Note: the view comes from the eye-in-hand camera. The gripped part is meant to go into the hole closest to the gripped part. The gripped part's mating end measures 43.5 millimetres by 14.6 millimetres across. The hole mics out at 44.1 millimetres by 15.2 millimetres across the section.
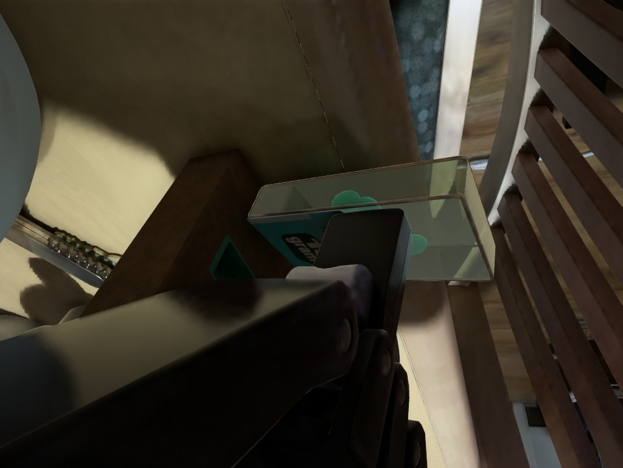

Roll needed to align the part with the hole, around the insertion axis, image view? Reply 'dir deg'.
cw 11

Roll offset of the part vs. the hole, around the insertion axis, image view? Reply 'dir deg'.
ccw 11

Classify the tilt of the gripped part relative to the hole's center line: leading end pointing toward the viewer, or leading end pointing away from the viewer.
Away

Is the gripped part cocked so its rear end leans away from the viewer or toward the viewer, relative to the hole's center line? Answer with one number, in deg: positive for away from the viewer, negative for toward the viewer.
-12

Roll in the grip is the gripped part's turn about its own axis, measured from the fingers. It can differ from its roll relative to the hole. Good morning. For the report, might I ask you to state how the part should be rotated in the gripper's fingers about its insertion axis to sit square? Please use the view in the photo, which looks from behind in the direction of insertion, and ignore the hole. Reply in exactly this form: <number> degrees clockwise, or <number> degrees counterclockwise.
10 degrees clockwise

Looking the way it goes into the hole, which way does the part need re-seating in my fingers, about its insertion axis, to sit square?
Clockwise

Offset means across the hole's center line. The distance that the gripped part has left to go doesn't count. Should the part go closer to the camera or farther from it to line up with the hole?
Closer

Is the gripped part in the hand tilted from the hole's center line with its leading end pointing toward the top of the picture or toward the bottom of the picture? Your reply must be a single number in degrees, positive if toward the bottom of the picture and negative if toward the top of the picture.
-3

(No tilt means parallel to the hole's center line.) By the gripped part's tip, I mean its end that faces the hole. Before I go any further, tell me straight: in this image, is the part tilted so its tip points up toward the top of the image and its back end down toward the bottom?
Yes
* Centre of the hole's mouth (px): (250, 297)
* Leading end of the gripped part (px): (285, 235)
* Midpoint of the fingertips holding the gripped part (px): (374, 223)
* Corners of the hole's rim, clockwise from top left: (228, 239), (278, 315), (268, 349), (212, 273)
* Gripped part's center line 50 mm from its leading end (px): (416, 226)
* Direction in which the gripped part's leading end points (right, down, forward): [-0.83, 0.06, 0.55]
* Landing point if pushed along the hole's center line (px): (258, 239)
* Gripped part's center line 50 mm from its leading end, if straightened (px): (423, 218)
